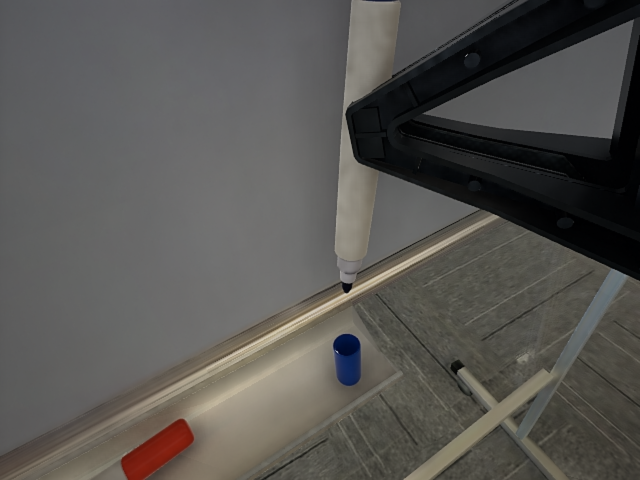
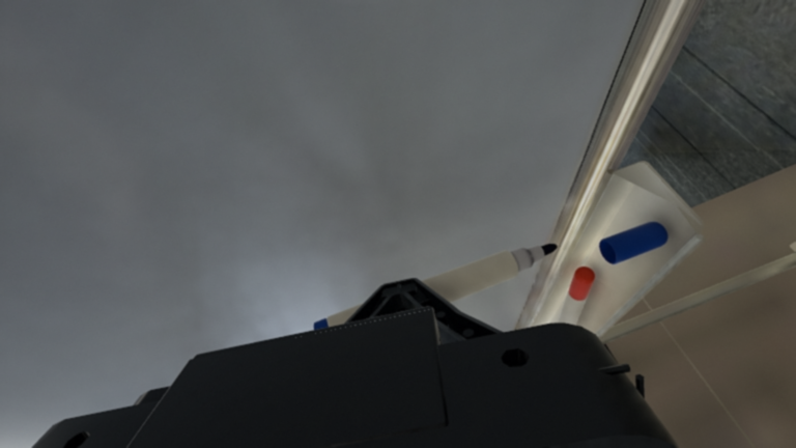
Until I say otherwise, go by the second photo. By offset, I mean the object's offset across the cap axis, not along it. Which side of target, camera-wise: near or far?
Near.

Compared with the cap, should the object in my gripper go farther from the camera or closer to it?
It should go farther from the camera.

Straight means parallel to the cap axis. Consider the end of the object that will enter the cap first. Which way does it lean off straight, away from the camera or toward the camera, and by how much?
Away from the camera, 6°

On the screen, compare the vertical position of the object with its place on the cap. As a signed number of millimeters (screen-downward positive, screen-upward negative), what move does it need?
+9.5 mm
